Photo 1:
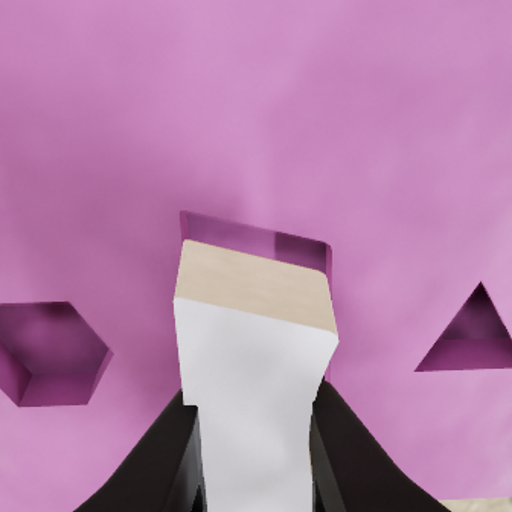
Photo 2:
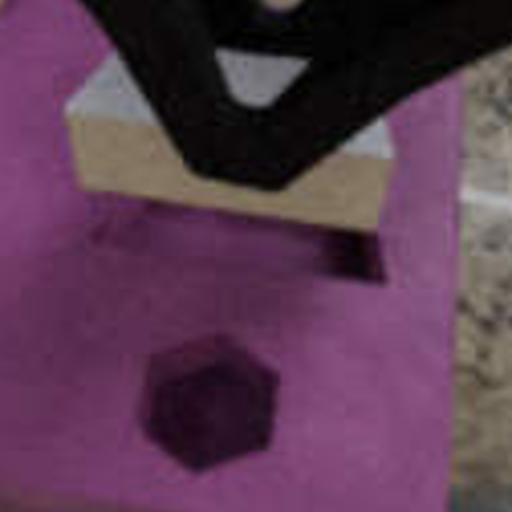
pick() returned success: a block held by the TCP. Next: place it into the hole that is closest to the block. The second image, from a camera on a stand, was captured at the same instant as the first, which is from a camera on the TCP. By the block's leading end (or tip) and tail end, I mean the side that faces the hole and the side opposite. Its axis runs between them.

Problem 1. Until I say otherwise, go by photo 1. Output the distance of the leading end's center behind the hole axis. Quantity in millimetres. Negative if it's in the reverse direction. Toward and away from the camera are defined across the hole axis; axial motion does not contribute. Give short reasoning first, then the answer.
Photo 1: leading end at (261, 377), hole at (261, 348)
Photo 2: leading end at (237, 160), hole at (248, 206)
Let g be the gap along the axis, d the offset away from photo 1's camera, and s the offset to the right in photo 1
s ≈ -0.2 mm
In photo 1 it looks 4.5 mm out along the axis: 0.52 g + 0.85 d = 4.5
In photo 2 it looks 7.6 mm out along the axis: 0.61 g - 0.13 d + 0.78 s = 7.6
Solving: g = 12.2 mm, d = -2.2 mm
=> -2.2

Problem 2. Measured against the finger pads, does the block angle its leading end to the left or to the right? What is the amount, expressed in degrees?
0°

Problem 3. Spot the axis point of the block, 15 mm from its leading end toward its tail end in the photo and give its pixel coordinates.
(262, 434)

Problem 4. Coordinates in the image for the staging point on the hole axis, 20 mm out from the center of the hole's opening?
(263, 416)

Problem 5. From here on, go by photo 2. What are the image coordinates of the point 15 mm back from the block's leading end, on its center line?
(238, 96)

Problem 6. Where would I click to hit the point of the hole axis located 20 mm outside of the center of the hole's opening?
(251, 129)

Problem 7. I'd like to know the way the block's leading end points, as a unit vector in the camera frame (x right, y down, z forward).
[-0.15, 0.56, 0.82]

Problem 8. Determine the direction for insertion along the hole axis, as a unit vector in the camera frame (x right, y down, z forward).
[-0.14, 0.56, 0.82]

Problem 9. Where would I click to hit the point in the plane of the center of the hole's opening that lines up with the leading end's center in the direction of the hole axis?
(236, 205)

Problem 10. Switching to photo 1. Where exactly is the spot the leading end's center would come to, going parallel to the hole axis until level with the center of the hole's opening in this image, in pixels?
(260, 338)
